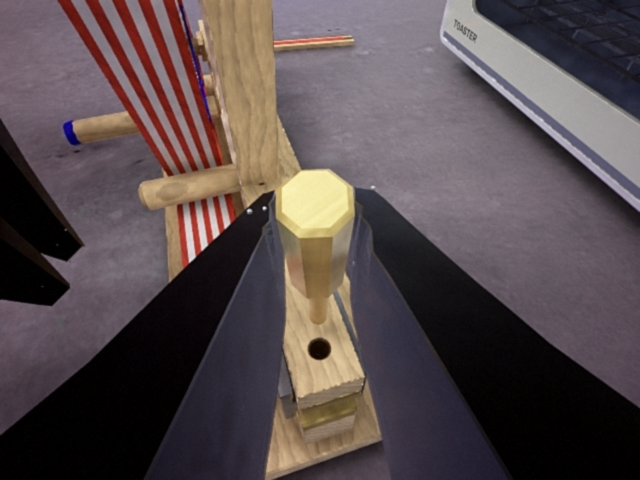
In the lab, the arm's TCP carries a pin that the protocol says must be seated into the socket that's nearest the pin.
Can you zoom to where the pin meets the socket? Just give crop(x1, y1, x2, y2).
crop(210, 220, 370, 380)
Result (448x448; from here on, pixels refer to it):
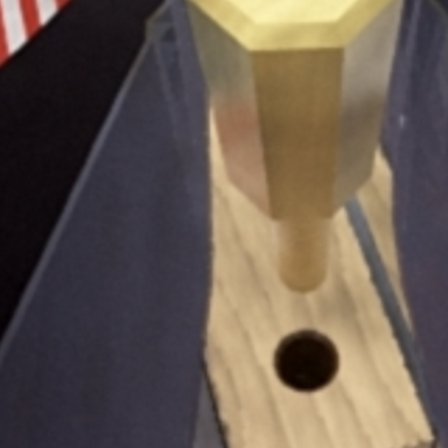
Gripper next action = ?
Tilt the pin's back end 16° to the far side, pivoting on its bottom. Move the pin 8.6 mm to the near side. Then guide it straight in.
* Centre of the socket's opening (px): (306, 360)
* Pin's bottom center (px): (302, 270)
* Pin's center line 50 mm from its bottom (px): (298, 118)
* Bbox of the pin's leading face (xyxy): [277, 245, 327, 295]
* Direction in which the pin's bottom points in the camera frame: [0.00, 0.41, 0.91]
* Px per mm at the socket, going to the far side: 8.1
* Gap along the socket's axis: 5.9 mm
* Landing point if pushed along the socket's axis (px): (302, 293)
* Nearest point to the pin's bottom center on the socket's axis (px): (306, 338)
